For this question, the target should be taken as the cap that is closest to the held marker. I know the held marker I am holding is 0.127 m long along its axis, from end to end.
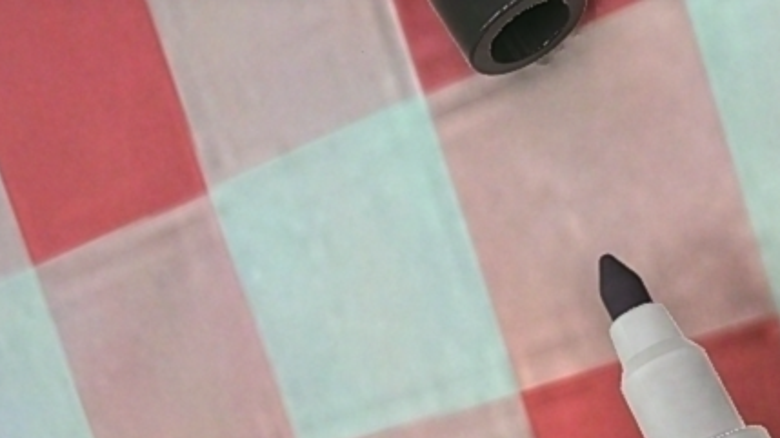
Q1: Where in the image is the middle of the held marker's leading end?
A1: (604, 255)
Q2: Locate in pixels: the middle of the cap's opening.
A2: (530, 32)
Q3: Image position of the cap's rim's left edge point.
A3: (492, 57)
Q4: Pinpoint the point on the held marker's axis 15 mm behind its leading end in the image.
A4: (662, 369)
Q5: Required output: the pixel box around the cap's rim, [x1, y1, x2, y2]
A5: [490, 0, 569, 62]
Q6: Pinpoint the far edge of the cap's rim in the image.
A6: (540, 49)
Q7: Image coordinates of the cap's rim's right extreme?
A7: (568, 6)
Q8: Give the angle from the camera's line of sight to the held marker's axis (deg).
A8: 70
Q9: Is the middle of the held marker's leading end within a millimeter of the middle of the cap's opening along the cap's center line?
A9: no
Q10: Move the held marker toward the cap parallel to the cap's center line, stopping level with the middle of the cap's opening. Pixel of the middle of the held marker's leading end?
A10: (465, 51)
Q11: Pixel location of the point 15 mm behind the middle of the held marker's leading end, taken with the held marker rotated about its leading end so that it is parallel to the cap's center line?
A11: (677, 363)
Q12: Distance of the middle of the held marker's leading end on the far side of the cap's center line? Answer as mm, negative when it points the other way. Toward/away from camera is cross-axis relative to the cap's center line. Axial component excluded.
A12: -5.3
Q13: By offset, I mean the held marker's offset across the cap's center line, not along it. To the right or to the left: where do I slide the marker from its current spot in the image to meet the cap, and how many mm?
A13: To the right, 7.6 mm
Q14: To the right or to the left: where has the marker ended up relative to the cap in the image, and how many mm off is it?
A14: To the left, 7.6 mm
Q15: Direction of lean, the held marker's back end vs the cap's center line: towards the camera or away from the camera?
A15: towards
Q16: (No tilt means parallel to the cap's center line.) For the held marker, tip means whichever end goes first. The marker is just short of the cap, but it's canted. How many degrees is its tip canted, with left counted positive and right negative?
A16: -7°
